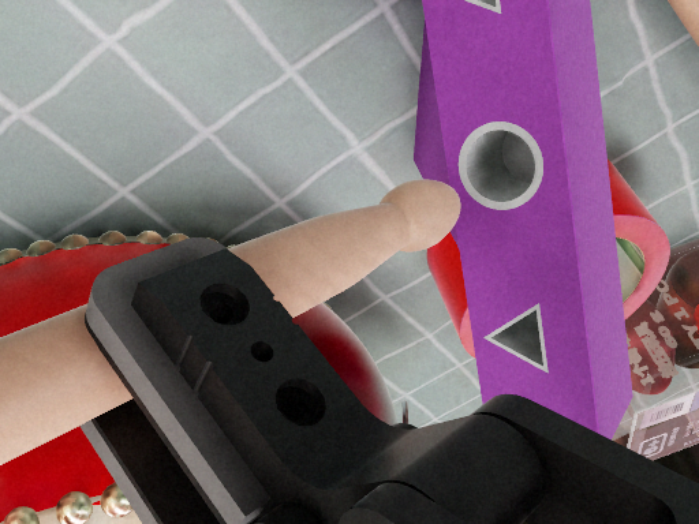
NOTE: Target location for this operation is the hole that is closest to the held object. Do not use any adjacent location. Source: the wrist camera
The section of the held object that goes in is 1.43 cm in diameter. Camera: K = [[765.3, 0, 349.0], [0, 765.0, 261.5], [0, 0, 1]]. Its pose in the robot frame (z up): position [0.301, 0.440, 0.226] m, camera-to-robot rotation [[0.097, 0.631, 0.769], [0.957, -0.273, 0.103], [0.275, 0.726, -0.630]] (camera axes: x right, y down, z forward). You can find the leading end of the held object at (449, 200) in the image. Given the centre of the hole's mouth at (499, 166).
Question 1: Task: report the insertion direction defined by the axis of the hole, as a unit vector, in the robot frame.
[0.52, 0.64, -0.56]
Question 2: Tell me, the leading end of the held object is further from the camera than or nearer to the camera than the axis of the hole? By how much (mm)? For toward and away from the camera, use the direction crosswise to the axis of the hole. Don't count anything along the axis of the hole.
0.0 mm
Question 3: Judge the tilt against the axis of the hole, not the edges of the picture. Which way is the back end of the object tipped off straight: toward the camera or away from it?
The back end is tipped away from the camera.
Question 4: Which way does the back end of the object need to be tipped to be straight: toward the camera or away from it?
The back end needs to be tipped toward the camera.
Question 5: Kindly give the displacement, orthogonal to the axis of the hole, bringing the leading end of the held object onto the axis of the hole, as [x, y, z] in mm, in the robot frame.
[-1.4, -0.4, -1.8]
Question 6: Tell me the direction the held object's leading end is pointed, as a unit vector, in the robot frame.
[0.37, 0.81, -0.46]
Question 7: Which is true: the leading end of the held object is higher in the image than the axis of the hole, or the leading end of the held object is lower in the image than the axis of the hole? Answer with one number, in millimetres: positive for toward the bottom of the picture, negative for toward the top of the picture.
2.3
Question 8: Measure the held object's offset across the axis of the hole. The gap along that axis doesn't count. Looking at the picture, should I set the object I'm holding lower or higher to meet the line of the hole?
higher
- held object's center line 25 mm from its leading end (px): (372, 234)
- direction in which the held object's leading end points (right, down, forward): [0.68, -0.32, 0.66]
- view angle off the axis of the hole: 22 degrees
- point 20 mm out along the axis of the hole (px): (469, 179)
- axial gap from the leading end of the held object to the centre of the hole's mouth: 33.7 mm
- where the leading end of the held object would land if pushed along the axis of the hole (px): (503, 174)
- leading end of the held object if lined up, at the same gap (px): (444, 190)
